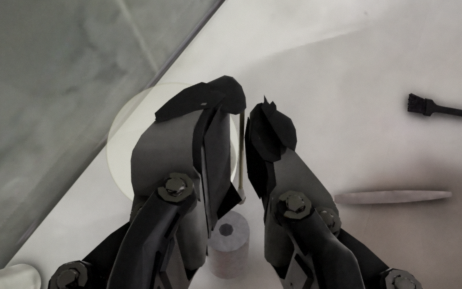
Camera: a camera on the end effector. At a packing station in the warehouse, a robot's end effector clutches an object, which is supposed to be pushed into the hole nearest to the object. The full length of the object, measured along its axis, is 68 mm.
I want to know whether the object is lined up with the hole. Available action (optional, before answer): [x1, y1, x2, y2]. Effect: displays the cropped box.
[190, 160, 290, 260]
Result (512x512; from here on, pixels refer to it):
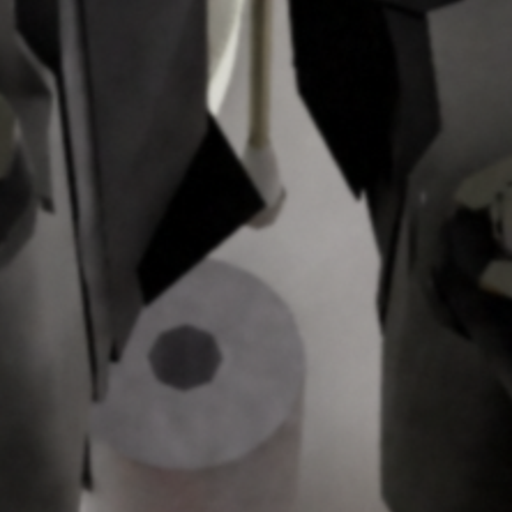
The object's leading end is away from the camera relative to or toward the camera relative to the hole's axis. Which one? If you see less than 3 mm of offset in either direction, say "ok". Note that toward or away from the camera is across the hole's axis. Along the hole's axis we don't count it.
ok
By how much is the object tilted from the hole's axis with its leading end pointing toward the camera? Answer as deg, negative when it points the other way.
1
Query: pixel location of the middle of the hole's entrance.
[185, 357]
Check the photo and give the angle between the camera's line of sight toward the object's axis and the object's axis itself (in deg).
36°
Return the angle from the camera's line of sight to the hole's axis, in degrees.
30°
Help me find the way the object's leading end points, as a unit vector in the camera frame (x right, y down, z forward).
[0.01, 0.72, 0.70]
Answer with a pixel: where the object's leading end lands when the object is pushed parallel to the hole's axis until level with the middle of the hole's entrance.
[254, 356]
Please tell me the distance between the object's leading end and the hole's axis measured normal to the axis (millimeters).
8.0 mm
